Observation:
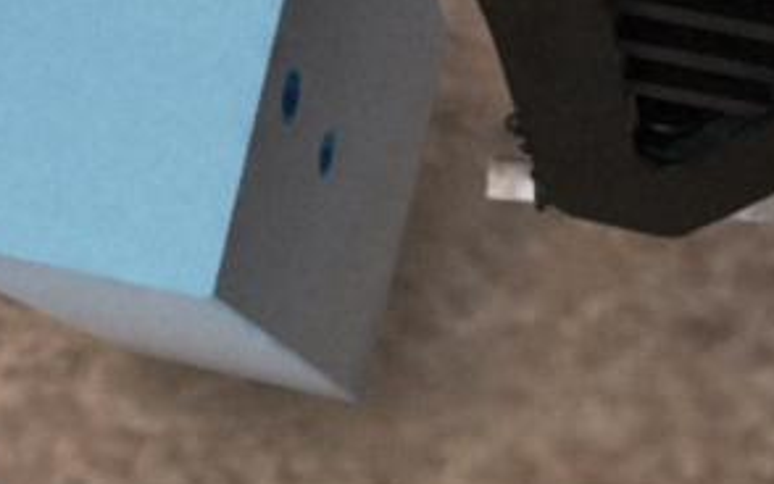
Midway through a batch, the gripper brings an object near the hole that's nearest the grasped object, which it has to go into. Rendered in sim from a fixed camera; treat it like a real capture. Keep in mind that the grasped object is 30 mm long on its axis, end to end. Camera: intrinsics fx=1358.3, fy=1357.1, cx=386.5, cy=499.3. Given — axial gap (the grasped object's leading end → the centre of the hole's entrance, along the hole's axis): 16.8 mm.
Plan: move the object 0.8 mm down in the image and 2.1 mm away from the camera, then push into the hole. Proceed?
Not yet. That move goes the wrong way. Tilt the object's tail end 6 deg down in the image and 6 deg toward the camera, pivoting on its leading end. Shift the object 0.8 mm down in the image and 2.1 mm toward the camera. Then push it straight in.
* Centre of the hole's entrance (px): (326, 152)
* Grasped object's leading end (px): (487, 175)
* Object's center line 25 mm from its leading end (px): (731, 196)
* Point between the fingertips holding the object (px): (615, 197)
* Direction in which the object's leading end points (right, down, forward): [-0.99, -0.10, 0.08]
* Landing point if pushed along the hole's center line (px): (333, 145)
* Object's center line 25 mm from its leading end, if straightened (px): (728, 222)
